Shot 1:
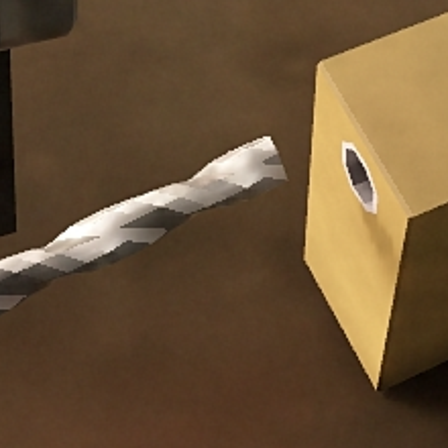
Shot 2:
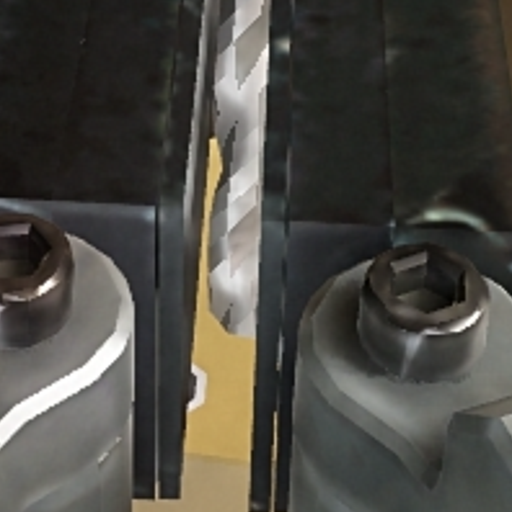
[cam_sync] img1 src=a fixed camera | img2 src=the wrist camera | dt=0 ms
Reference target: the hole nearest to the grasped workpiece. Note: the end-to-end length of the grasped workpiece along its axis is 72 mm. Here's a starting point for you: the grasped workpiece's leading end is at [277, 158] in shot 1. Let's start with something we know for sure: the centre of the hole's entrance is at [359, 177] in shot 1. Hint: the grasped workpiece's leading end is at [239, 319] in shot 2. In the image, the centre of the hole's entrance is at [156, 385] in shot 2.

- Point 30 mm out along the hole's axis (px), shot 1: [108, 281]
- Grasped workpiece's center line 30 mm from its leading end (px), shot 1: [30, 272]
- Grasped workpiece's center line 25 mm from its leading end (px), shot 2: [248, 45]
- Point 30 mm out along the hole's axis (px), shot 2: [158, 78]
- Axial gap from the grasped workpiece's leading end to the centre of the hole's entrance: 6.9 mm
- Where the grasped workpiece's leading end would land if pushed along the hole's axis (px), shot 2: [237, 386]
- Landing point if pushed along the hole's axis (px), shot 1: [331, 136]
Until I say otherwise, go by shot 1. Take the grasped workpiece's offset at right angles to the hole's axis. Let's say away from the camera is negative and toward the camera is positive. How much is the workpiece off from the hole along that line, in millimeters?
-4.2 mm
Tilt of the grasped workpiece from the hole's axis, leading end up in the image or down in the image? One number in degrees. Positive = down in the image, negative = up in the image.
-2.8
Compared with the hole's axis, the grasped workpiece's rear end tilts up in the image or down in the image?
Down
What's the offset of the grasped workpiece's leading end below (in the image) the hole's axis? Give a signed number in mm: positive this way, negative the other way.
-5.5
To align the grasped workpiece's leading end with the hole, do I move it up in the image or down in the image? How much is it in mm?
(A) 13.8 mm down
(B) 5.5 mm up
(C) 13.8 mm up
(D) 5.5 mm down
D
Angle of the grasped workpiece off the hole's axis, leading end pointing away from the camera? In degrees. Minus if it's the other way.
-4.7
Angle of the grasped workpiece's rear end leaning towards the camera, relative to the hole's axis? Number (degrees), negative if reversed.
-4.7
